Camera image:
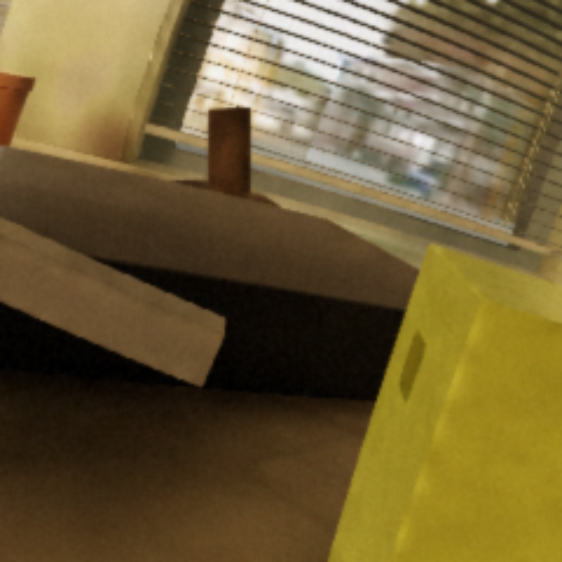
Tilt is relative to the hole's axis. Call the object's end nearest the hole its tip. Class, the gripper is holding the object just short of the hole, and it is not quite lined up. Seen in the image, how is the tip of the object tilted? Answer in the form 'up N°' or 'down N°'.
down 7.4°
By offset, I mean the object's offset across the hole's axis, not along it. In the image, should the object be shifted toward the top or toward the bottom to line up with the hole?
Toward the top
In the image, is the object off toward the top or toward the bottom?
Bottom
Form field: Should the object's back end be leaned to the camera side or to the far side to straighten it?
The back end should be leaned 9.5° to the far side.
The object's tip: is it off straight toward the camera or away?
Away, by 9.5°.
